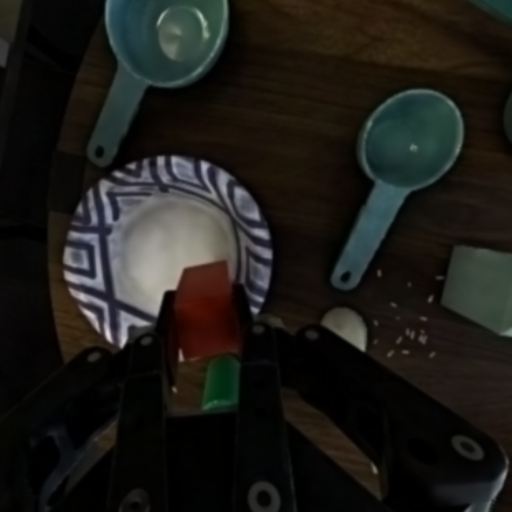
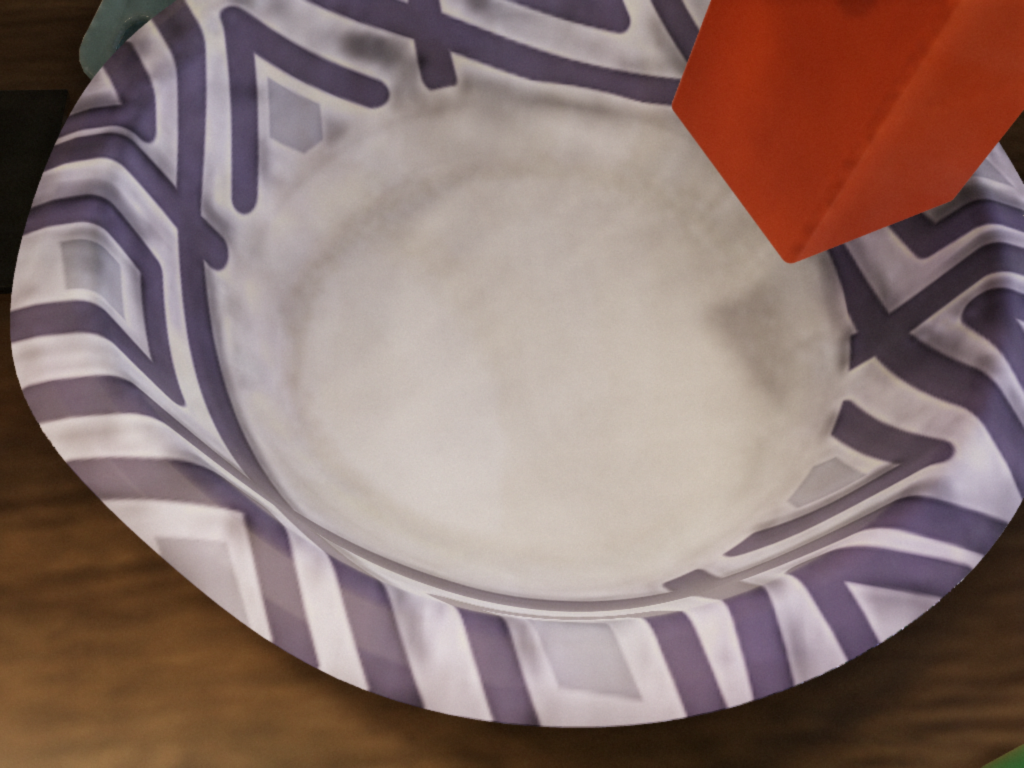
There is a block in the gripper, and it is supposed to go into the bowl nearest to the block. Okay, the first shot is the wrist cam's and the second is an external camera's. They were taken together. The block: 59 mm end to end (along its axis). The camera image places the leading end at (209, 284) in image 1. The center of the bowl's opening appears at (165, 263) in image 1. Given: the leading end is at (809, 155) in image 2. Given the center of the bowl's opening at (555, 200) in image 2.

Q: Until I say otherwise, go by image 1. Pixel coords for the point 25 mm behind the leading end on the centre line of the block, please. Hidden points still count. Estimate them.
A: (208, 299)
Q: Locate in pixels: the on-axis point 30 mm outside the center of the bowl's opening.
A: (155, 273)
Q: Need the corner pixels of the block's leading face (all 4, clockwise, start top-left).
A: (183, 267), (226, 259), (235, 300), (192, 308)
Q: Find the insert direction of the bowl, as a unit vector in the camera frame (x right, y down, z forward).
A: [0.06, -0.11, 0.99]
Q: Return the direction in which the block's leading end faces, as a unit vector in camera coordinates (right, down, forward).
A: [0.01, -0.19, 0.98]
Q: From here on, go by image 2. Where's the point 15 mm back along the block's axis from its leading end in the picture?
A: (854, 75)
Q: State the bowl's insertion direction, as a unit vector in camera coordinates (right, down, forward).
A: [-0.06, 0.54, 0.84]
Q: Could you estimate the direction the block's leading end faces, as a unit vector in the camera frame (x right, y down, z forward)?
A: [-0.14, 0.48, 0.87]
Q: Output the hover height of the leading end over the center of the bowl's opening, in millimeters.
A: 12.8
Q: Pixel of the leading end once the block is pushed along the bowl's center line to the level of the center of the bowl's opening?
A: (784, 217)
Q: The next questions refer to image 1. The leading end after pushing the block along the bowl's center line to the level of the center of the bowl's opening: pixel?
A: (210, 279)
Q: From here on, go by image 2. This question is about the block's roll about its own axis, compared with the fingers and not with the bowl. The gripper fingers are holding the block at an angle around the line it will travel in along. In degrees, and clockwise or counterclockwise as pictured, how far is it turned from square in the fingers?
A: 7 degrees, counterclockwise
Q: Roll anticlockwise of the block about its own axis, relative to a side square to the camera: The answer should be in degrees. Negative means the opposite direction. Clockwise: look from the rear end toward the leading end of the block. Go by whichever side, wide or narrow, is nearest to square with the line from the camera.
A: -32
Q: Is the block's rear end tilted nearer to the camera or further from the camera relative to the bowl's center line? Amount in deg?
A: 2° nearer
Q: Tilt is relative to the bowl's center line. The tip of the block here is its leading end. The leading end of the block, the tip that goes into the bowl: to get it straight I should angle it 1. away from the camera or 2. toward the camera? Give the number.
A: 2
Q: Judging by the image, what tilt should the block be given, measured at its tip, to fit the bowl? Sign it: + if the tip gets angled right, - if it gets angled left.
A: 5°
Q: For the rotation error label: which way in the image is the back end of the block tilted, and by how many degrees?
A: Right, 5°
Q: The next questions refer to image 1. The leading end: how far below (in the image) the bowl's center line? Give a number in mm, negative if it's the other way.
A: 11.1
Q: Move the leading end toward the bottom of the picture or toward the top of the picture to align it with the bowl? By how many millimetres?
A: 11.1 mm up
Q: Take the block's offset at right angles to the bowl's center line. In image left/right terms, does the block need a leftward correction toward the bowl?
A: Yes
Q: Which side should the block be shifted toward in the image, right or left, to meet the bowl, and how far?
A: Left, 32.3 mm
